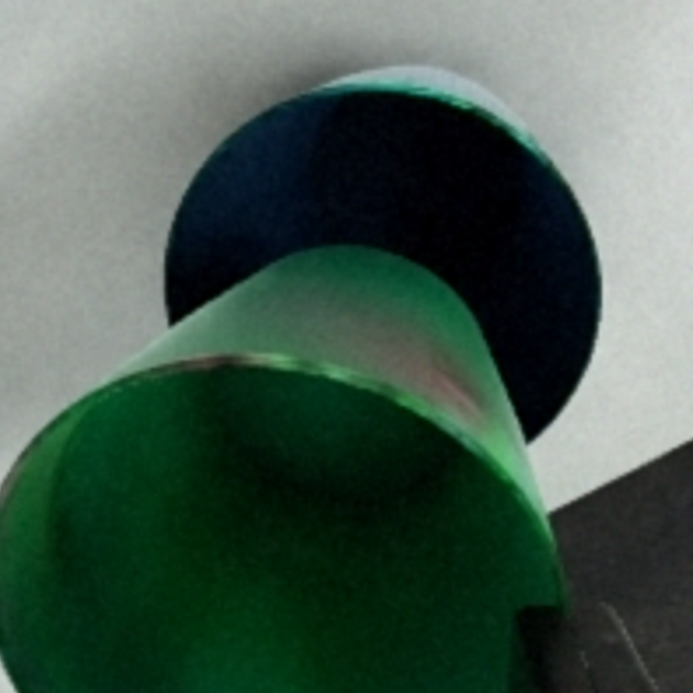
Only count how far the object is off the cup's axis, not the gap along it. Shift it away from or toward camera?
Toward
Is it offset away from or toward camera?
Away
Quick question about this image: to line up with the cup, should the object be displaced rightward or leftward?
It should be displaced rightward.
